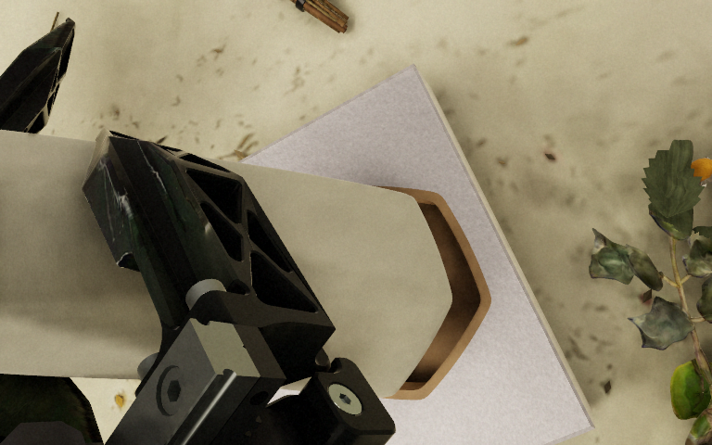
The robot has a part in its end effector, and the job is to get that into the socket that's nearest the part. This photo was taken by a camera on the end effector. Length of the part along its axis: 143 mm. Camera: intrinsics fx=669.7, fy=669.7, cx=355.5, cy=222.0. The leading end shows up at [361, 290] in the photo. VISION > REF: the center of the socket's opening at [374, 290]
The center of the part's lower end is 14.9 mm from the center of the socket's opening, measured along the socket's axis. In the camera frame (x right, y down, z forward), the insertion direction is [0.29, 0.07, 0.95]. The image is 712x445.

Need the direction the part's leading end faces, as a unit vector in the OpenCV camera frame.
[0.62, 0.15, 0.77]
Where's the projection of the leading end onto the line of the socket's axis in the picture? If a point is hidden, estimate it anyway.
[363, 291]
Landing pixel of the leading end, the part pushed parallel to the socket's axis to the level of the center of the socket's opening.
[372, 289]
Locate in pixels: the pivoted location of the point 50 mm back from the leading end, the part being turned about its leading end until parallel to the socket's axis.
[310, 294]
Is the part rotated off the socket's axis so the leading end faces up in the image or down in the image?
down
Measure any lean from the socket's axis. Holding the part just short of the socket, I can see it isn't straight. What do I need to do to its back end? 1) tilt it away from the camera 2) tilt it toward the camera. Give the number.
2
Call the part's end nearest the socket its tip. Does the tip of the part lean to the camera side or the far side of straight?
It leans to the camera side, by 21°.
